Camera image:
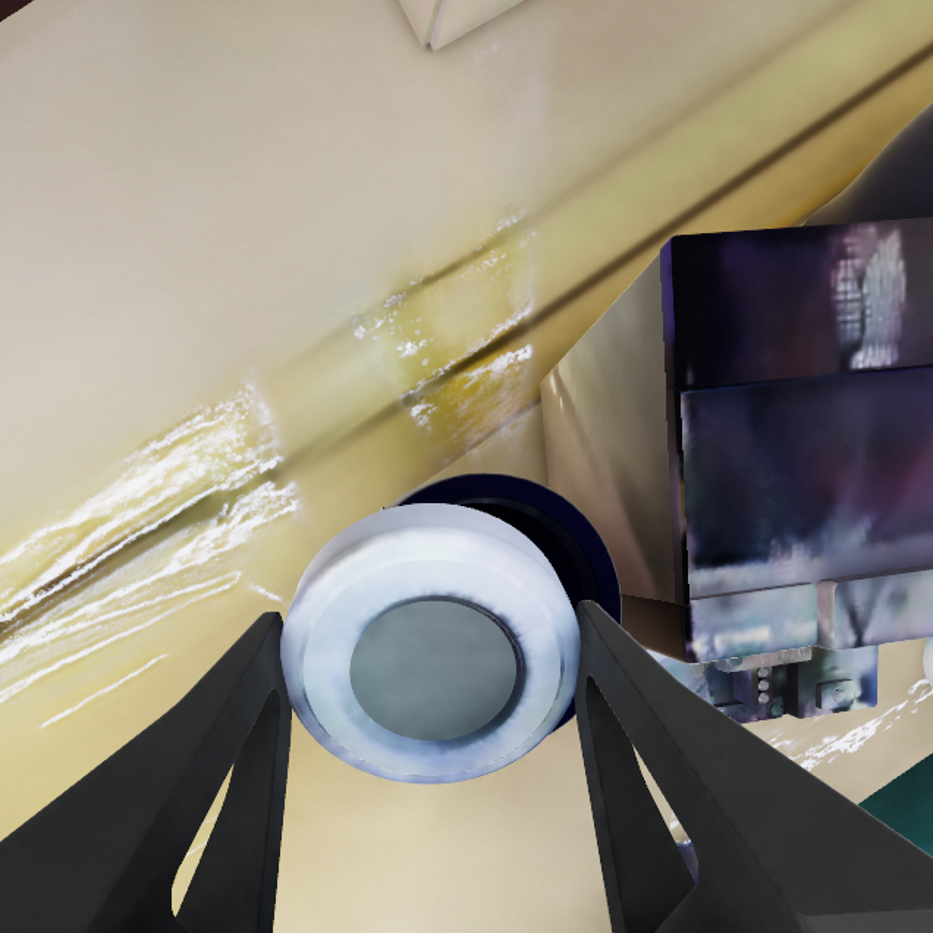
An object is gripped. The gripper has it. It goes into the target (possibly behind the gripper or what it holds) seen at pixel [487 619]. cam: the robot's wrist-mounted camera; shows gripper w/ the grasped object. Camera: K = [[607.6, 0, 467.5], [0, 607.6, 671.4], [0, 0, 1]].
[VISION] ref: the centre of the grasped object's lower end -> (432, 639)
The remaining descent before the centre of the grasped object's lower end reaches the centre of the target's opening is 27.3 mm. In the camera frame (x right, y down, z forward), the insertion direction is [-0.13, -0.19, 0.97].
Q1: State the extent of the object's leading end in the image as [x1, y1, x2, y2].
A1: [291, 503, 567, 746]

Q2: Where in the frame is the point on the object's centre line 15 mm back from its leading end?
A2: (433, 677)

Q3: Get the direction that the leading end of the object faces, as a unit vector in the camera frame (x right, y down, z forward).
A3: [-0.07, -0.54, 0.84]

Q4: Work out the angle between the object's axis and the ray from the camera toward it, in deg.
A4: 30 degrees

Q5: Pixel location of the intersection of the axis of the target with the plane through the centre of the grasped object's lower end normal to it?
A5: (508, 632)

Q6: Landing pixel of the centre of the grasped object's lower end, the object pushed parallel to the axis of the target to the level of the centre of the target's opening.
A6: (424, 625)

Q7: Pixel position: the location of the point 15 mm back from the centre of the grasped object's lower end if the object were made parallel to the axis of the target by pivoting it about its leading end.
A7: (437, 650)

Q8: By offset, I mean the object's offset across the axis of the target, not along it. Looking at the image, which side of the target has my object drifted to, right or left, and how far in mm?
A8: Left, 16.8 mm

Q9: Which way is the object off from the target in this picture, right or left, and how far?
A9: Left, 16.8 mm

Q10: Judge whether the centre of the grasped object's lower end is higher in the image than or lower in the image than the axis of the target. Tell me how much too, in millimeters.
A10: lower, 1.2 mm

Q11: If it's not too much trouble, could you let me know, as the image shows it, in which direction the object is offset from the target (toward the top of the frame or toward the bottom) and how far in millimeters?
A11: Toward the bottom of the frame, 1.2 mm

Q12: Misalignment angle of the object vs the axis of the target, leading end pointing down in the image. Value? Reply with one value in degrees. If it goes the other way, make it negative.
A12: -22

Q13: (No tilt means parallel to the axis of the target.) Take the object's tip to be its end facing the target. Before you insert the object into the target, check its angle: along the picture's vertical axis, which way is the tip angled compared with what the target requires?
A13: Up

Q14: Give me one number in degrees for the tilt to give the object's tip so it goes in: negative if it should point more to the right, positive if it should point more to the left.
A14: +3°

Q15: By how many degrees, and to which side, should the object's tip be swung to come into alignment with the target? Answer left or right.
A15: 3 degrees, left
